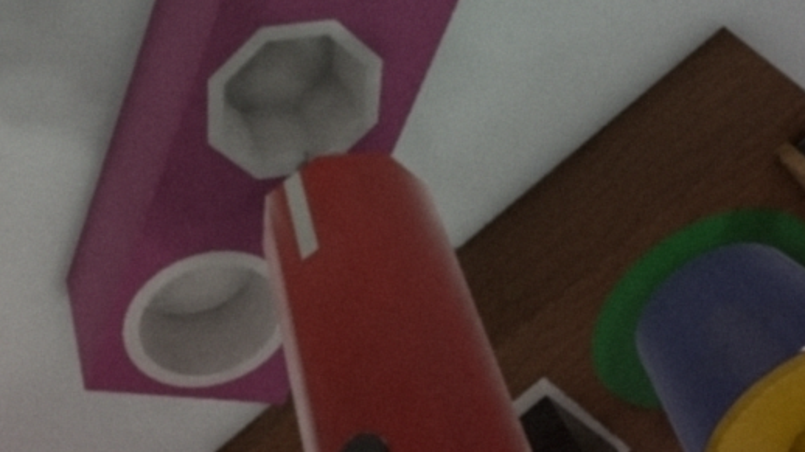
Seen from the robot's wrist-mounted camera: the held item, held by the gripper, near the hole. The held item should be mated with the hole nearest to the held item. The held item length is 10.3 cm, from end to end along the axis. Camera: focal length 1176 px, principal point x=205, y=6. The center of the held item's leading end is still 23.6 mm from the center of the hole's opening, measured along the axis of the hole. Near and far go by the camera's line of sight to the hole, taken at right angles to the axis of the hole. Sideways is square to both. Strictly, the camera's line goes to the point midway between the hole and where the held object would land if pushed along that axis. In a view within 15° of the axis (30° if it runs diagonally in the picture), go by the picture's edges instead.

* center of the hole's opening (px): x=295, y=101
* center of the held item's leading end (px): x=330, y=167
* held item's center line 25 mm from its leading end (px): x=354, y=249
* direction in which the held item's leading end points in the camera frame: [-0.10, -0.55, 0.83]
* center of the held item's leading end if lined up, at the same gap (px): x=325, y=158
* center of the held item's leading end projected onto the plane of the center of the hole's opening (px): x=300, y=110

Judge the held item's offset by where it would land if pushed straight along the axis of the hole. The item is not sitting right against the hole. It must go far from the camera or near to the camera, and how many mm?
Near to the camera, by 3.0 mm.

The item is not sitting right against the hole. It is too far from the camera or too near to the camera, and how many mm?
Too far from the camera, by 3.0 mm.

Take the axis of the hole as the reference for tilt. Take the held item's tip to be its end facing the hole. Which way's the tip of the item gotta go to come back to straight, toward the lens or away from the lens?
Away

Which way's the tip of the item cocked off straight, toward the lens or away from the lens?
Toward
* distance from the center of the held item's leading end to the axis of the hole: 3.0 mm
